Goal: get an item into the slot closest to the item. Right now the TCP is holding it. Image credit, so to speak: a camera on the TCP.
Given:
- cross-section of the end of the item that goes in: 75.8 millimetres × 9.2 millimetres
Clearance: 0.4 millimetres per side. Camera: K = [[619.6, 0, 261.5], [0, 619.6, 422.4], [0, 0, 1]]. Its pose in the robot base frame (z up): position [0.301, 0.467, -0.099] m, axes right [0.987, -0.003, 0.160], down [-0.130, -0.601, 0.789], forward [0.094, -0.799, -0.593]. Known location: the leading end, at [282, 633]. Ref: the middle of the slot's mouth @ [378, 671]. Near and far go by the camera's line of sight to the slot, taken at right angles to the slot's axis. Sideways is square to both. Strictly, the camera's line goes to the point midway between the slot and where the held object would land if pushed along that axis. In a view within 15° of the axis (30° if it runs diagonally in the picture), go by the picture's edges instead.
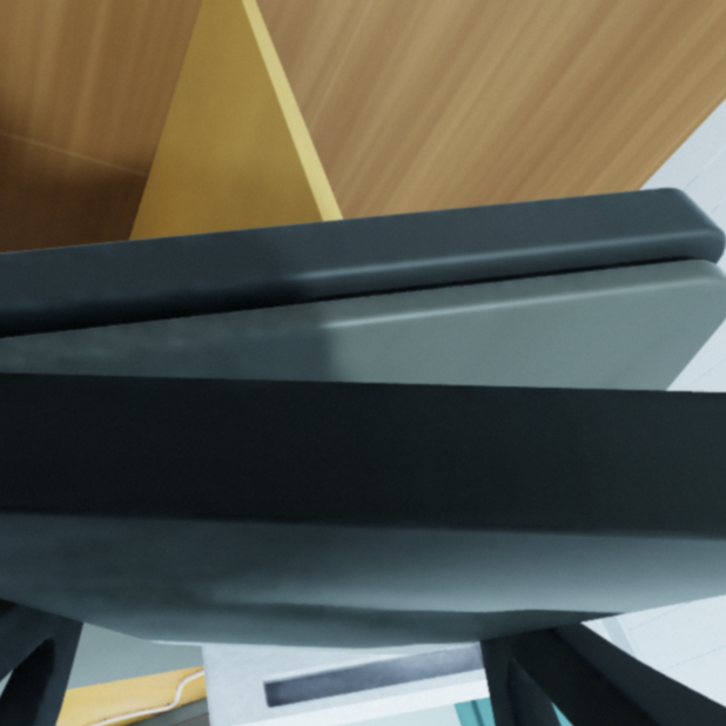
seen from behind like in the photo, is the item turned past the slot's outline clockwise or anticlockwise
clockwise

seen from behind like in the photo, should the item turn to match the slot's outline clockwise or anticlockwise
anticlockwise

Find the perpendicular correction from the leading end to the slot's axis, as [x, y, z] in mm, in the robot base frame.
[31.4, 0.0, 9.2]

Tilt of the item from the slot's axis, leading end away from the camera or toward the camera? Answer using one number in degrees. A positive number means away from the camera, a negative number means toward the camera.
14

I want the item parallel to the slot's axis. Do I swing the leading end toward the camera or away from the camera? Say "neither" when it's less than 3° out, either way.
Toward

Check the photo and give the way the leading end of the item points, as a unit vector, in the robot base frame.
[0.06, -0.97, -0.24]

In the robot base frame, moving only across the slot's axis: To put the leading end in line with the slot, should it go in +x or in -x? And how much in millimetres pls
+x, 31.4 mm

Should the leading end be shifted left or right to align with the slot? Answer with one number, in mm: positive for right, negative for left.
31.8

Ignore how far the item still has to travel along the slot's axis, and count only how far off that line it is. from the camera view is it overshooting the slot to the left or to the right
to the left

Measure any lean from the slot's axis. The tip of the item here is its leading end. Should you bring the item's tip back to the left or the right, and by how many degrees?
The right, 4°

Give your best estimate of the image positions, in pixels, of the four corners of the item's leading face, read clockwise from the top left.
[171, 612], [395, 622], [396, 654], [168, 644]

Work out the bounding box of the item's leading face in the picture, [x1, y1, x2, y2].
[168, 612, 396, 654]

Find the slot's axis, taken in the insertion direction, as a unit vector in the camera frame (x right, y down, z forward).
[0.00, 0.60, 0.80]

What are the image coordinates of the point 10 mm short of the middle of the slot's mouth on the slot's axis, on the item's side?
[383, 662]

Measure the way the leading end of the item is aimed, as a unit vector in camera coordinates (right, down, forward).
[0.03, 0.38, 0.92]

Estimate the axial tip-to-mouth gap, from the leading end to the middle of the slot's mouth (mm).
25.9 mm

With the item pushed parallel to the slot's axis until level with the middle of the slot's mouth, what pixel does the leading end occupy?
[280, 658]
